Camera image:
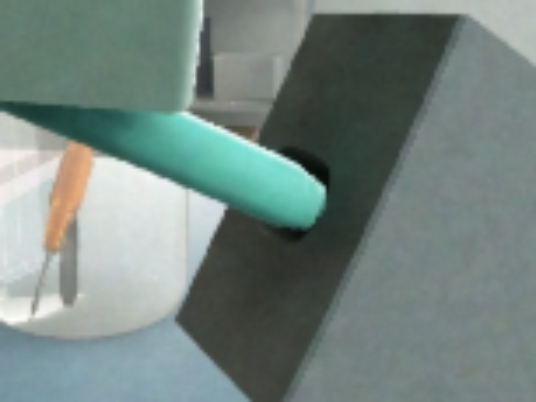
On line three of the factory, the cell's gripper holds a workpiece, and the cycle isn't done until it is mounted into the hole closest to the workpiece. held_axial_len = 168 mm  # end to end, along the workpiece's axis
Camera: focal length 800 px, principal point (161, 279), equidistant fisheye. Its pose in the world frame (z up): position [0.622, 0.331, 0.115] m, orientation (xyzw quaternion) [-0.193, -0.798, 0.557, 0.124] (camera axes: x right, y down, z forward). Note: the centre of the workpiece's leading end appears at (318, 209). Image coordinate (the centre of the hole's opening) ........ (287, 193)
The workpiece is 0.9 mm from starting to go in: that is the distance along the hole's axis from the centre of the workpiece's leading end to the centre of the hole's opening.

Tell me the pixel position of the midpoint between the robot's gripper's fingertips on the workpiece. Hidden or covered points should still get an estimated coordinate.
(49, 64)
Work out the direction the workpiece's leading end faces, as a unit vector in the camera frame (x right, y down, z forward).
[0.91, 0.38, 0.14]
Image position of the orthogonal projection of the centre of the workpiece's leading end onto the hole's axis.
(280, 190)
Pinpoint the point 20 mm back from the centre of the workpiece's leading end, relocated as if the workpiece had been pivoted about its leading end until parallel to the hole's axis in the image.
(129, 123)
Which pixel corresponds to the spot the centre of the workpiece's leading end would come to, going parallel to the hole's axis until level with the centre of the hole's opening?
(326, 213)
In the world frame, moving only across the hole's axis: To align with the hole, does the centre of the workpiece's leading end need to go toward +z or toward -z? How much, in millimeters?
0 mm
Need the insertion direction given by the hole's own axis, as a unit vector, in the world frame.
[-0.88, 0.15, -0.45]
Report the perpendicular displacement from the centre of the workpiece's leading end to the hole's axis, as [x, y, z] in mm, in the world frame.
[-1.3, -8.1, -0.1]
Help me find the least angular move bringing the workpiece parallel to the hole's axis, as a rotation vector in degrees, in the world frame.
[-7, 0, 14]
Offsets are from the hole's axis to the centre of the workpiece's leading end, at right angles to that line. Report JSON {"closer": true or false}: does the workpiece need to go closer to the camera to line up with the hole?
{"closer": false}
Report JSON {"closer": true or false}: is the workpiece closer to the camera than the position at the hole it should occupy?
{"closer": true}
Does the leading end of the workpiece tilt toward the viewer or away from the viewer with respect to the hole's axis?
Toward
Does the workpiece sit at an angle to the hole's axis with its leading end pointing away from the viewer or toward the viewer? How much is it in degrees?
Toward, 16°
